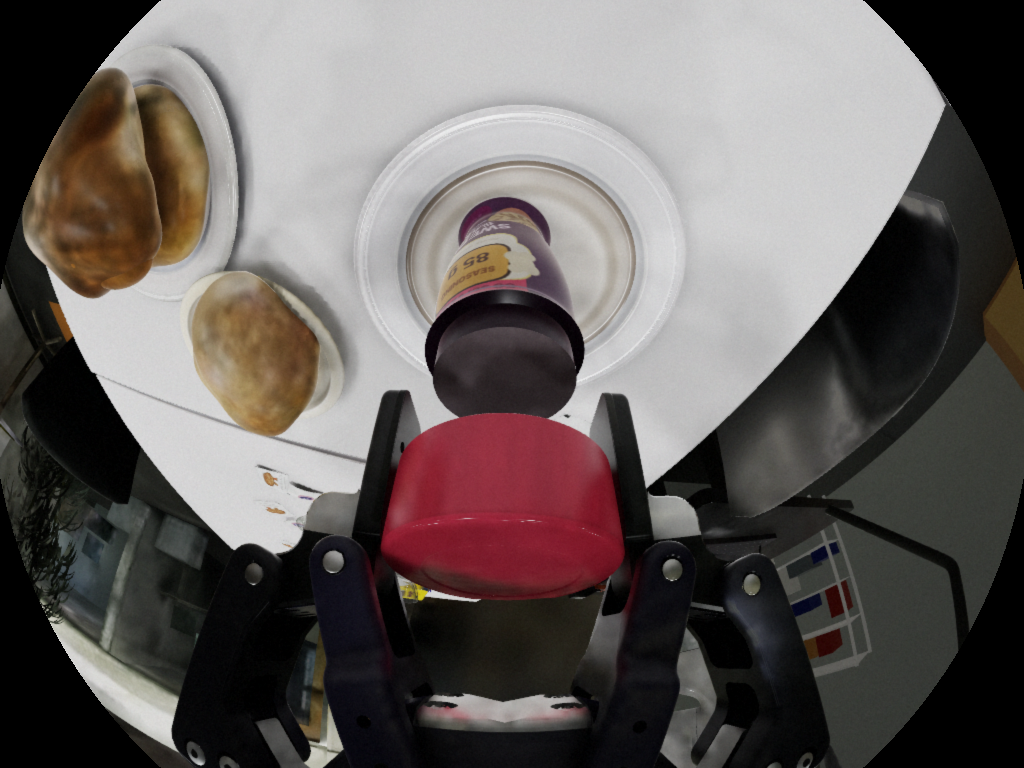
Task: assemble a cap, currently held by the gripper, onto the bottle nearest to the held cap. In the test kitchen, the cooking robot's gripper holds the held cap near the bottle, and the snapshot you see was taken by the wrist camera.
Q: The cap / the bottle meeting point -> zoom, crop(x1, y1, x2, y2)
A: crop(240, 230, 710, 700)
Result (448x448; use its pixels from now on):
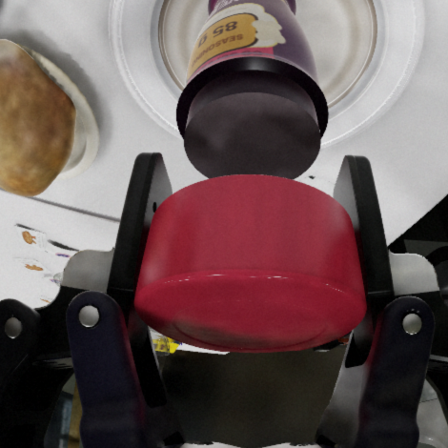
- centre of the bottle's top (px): (252, 147)
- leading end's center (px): (251, 244)
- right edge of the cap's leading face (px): (350, 242)
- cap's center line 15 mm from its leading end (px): (250, 299)
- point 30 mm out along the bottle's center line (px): (253, 234)
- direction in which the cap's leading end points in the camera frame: [0.01, -0.65, 0.76]
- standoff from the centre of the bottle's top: 33 mm
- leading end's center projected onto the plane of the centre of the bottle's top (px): (251, 147)
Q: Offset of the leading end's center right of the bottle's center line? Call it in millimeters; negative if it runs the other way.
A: 0
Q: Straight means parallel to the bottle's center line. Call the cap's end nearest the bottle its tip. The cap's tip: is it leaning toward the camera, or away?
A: away
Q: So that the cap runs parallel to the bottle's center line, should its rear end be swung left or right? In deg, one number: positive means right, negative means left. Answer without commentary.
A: +1
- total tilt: 6 degrees
